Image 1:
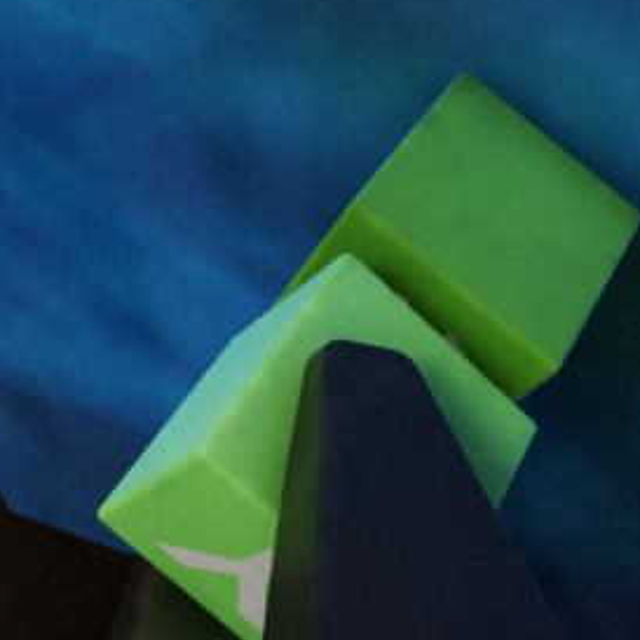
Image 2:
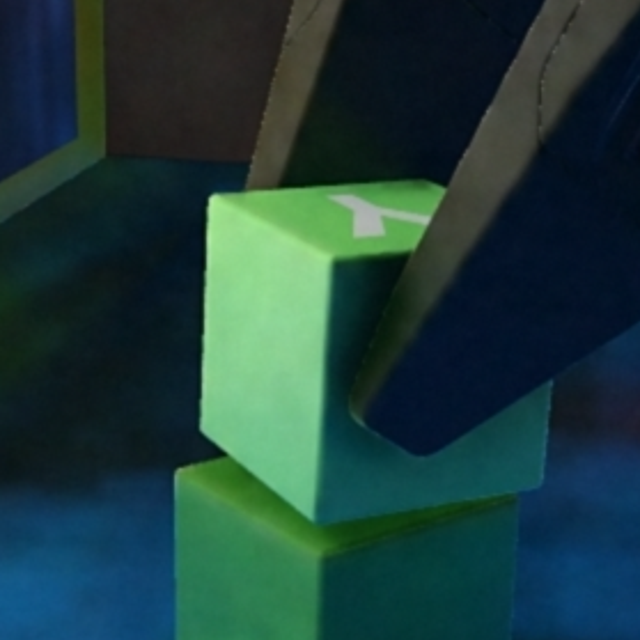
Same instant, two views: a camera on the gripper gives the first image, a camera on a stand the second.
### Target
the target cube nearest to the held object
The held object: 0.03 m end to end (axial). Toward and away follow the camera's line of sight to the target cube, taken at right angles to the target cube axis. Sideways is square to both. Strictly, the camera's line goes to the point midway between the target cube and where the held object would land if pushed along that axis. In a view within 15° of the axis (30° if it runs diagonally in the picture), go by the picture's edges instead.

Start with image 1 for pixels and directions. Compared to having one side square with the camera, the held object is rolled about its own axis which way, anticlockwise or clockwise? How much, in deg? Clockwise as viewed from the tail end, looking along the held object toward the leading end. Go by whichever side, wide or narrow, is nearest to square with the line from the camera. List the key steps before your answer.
Across its leading end, its midline runs from [287, 295] to [465, 457]
Square to the camera, that would run from [275, 310] to [481, 445]
So it's rolled about 16° clockwise
=> Clockwise, 16 degrees
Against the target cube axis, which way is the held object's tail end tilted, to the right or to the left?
Right
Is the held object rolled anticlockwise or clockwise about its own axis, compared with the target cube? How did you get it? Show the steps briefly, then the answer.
Across its leading end, its midline runs from [287, 295] to [465, 457]
Matched to the target cube, that would run from [279, 302] to [475, 451]
So it's rolled about 9° clockwise
=> Clockwise
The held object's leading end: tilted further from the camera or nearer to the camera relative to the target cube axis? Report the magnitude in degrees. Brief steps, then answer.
If it were straight, the held object would be seen about 55° from end-on
It's seen about 57° from end-on
Its tail end leans 57 - 55 = 2° further from the camera, so its leading end points nearer to the camera
=> Nearer, 2 degrees
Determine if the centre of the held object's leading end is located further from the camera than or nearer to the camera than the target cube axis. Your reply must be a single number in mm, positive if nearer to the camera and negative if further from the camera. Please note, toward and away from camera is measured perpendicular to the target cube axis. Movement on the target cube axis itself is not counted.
-3.2
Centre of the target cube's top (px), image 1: [398, 344]
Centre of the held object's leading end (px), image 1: [377, 377]
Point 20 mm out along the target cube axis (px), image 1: [313, 465]
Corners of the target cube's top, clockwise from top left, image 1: [350, 201], [561, 372], [438, 465], [259, 321]
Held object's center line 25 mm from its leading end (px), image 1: [271, 541]
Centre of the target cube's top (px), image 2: [345, 479]
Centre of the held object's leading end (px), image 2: [366, 460]
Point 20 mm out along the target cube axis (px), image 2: [349, 320]
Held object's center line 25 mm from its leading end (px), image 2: [379, 255]
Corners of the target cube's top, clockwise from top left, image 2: [171, 466], [365, 417], [524, 492], [320, 555]
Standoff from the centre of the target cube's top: 3.4 mm
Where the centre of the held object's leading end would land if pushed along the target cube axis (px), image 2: [365, 487]
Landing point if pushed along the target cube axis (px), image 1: [390, 358]
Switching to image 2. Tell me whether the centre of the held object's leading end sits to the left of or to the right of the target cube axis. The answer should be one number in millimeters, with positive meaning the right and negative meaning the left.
2.4
